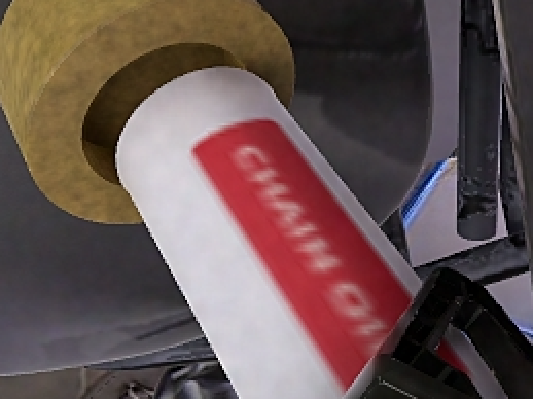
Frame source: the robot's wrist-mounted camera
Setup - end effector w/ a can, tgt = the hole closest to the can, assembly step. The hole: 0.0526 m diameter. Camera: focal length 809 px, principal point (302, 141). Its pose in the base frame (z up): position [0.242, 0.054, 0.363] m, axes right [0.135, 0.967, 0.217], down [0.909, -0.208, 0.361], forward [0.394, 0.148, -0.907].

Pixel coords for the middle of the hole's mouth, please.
(171, 119)
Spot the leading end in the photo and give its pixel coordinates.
(199, 137)
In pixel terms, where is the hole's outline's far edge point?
(204, 169)
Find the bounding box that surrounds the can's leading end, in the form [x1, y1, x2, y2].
[114, 65, 275, 202]
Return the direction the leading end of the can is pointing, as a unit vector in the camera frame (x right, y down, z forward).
[-0.49, -0.62, 0.61]
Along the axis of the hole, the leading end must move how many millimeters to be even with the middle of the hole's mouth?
3.5 mm
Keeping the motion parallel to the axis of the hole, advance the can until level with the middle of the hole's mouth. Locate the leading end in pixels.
(194, 130)
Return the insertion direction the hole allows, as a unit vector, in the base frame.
[-0.38, -0.25, -0.89]
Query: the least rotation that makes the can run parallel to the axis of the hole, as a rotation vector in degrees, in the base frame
[0, -1, 0]
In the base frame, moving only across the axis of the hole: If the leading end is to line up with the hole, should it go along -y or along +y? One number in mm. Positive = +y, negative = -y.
-6.0
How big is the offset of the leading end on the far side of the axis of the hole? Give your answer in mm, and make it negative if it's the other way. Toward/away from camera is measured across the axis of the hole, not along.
+9.2
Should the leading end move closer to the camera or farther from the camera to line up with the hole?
closer
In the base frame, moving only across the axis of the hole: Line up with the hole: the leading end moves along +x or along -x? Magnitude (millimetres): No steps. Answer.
-x, 6.6 mm
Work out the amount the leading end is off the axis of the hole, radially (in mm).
10.0 mm
